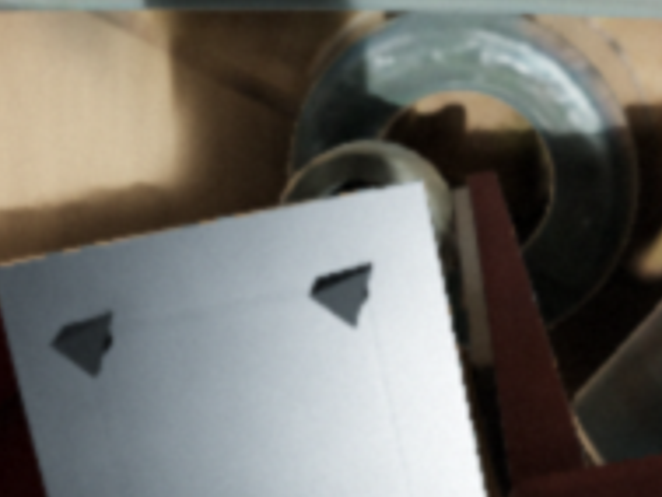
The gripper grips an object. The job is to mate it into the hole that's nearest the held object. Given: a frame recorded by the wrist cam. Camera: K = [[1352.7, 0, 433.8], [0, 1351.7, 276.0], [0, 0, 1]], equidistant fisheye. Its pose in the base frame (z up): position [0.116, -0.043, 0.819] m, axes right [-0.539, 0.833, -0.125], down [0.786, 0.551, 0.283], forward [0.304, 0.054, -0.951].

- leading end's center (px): [370, 229]
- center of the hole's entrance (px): [457, 187]
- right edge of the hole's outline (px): [573, 191]
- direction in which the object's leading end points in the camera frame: [0.14, -0.14, 0.98]
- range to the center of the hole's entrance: 19.5 cm
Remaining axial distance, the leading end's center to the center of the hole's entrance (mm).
Can't tell exactly when looking along the axis: probably 12 to 33 mm. A side view would settle it.
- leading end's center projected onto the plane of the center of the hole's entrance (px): [397, 190]
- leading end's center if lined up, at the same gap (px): [438, 226]
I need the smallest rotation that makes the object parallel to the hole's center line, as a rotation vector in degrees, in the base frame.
[-5, 7, 0]
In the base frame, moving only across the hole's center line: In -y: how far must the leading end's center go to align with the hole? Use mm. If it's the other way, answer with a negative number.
-7.1
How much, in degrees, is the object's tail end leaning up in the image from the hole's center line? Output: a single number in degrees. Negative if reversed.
8.4
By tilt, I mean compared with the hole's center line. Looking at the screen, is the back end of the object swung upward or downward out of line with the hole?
upward
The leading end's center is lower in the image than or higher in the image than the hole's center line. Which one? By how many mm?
lower, 0.6 mm
